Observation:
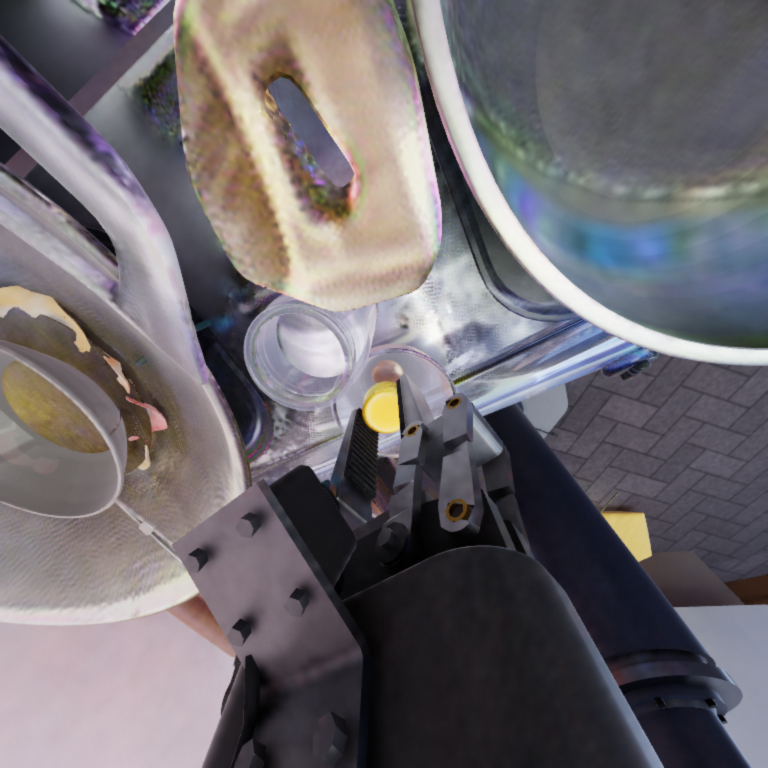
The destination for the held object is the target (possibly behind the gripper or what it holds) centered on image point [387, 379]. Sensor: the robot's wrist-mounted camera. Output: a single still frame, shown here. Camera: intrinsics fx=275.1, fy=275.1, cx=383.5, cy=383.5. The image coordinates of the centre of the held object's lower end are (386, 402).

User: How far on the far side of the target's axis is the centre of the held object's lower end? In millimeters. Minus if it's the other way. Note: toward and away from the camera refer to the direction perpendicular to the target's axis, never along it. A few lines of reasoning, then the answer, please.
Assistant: Leading end at (386, 402), target at (387, 379)
Gap along the axis ≈ 29.1 mm
Pushed straight on, it lands at (388, 383)
Its miss has a component of 4.4 px away from the camera
Scale that way ≈ 1.18 px/mm
Offset = 4.4 / 1.18 = 3.7 mm
So: +3.7

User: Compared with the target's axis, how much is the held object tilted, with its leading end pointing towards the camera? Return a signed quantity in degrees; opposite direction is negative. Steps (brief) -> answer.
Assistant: If it were straight, the held object would be seen about 30° from end-on
It's seen about 29° from end-on
Its back end leans 30 - 29 = 1° towards the camera, so its leading end points away from the camera
So: -1
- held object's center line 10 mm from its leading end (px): (387, 409)
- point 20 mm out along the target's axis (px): (386, 391)
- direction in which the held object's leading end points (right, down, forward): [-0.03, -0.42, 0.91]
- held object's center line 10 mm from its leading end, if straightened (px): (385, 410)
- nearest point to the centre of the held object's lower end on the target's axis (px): (385, 397)
